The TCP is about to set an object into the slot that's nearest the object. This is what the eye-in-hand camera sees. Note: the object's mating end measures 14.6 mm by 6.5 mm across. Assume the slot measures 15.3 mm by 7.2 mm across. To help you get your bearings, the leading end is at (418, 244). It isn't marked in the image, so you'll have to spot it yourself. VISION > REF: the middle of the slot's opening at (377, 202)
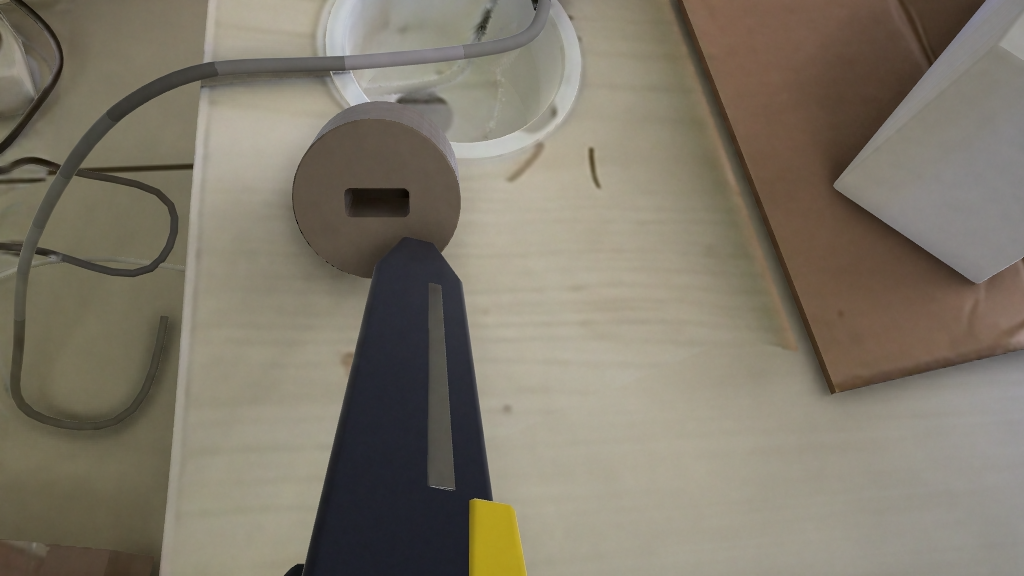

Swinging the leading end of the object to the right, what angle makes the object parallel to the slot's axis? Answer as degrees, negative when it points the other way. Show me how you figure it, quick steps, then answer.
Leading end at (418, 244)
50 mm back along its center line: (413, 341)
If it were straight, that would be at (411, 336)
The difference has a component of 2.4 px to the right
At about 5.54 px/mm, that's 2.4 / 5.54 = 0.4 mm
Its rear end leans asin(0.4 / 50) = 0° that way
Final answer: 0
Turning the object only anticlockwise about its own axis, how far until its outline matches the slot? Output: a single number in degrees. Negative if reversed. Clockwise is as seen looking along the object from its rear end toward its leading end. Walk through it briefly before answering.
Across its leading end, its midline runs from (400, 240) to (435, 248)
Matched to the slot, that would run from (399, 244) to (436, 244)
So it's rolled about 15° clockwise
Final answer: 15
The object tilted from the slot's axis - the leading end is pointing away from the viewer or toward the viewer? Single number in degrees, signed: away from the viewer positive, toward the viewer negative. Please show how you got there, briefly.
If it were straight, the object would be seen about 20° from end-on
It's seen about 21° from end-on
Its rear end leans 21 - 20 = 1° away from the viewer, so its leading end points toward the viewer
Final answer: -1
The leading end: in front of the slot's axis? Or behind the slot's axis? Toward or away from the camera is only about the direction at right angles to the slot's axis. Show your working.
Leading end at (418, 244), slot at (377, 202)
Gap along the axis ≈ 4.6 mm
Pushed straight in, it lands at (418, 238)
Its miss has a component of 28.3 px away from the viewer
Scale that way ≈ 3.96 px/mm
Offset = 28.3 / 3.96 = 7.1 mm
Final answer: Behind
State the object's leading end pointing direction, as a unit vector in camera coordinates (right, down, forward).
[-0.09, -0.40, 0.91]
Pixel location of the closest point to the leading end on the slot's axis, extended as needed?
(375, 208)
